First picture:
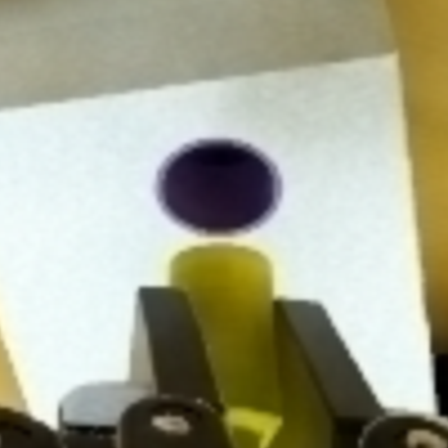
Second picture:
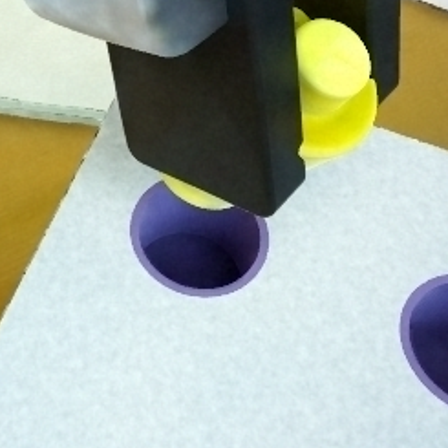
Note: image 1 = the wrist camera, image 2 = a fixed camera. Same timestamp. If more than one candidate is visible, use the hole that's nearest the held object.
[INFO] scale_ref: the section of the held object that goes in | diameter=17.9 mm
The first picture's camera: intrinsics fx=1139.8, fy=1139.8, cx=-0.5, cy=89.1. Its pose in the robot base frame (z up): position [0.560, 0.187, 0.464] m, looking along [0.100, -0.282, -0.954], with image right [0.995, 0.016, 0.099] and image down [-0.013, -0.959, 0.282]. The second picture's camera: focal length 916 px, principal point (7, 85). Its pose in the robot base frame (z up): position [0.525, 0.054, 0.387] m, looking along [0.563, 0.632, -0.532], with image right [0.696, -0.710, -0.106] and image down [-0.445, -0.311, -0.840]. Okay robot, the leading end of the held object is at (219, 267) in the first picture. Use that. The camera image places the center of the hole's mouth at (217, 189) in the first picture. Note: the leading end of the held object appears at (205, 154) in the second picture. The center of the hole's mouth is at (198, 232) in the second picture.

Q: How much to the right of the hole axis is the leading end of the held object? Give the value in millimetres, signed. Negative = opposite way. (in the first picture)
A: 0
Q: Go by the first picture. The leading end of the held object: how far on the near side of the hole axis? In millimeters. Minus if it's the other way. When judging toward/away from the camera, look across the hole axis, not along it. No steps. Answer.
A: 2
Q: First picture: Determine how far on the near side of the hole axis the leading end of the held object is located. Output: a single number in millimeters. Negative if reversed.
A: 2
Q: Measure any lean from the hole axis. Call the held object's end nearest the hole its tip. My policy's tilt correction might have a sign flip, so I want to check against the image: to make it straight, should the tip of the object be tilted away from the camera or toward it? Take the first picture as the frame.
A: The tip should be tilted away from the camera.
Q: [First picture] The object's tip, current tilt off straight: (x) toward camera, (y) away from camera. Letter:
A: x
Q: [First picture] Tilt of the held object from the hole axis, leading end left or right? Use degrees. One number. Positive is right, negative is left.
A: -1
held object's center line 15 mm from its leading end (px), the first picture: (222, 360)
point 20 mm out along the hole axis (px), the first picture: (218, 268)
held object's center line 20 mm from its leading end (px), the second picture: (278, 98)
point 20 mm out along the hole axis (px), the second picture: (214, 167)
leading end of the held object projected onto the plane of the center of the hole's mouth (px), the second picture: (189, 226)
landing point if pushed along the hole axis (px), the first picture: (218, 181)
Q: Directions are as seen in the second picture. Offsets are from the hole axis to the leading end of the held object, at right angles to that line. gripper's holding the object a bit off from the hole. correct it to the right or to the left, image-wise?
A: to the right
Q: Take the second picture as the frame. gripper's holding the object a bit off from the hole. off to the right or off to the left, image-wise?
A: to the left
